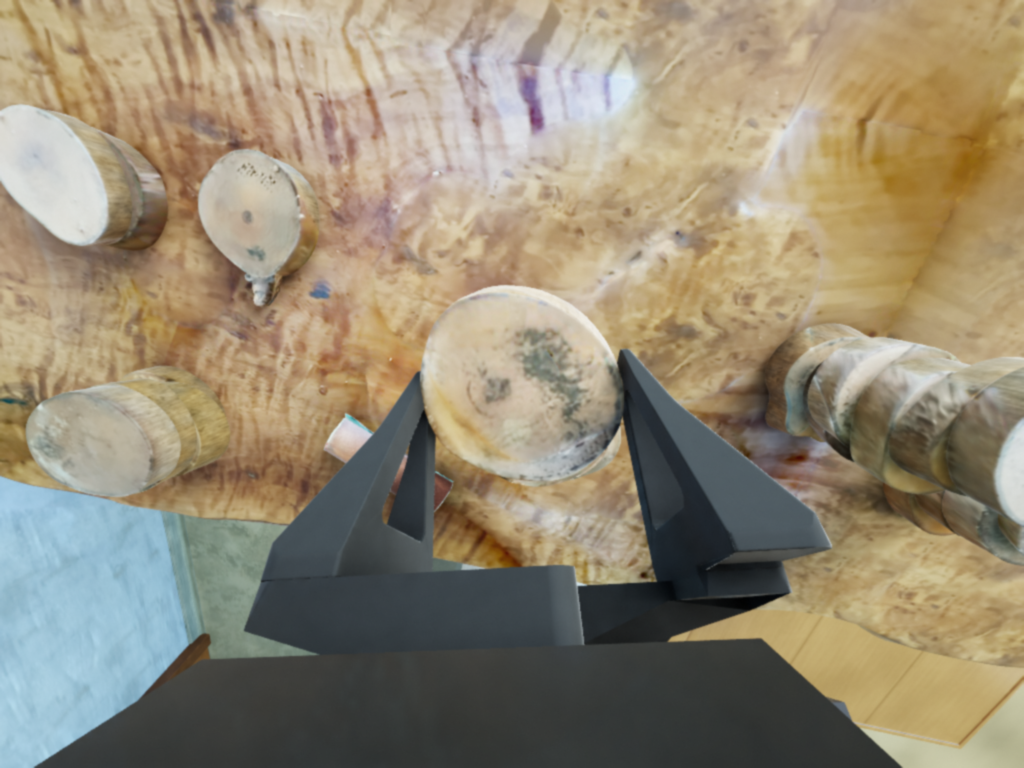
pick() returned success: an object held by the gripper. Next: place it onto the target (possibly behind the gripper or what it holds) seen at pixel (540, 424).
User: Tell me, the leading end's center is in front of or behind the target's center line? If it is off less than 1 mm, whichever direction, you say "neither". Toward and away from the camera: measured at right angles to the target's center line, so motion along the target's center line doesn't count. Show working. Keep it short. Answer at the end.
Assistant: Leading end at x=526, y=374, target at x=540, y=424
Gap along the axis ≈ 18.3 mm
Pushed straight on, it lands at x=526, y=363
Its miss has a component of 61.4 px toward the viewer
Scale that way ≈ 1.95 px/mm
Offset = 61.4 / 1.95 = 31.5 mm
Answer: in front

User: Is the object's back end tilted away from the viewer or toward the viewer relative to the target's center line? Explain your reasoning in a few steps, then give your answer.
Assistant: If it were straight, the object would be seen about 16° from end-on
It's seen about 19° from end-on
Its back end leans 19 - 16 = 3° away from the viewer, so its leading end points toward the viewer
Answer: away

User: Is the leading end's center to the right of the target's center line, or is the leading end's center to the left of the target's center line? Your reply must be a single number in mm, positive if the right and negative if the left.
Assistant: -5.5

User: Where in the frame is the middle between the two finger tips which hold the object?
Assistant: x=520, y=369

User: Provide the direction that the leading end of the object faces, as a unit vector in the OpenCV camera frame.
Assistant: [0.03, -0.35, 0.94]

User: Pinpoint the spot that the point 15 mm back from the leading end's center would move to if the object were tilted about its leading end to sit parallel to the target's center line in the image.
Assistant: x=526, y=384
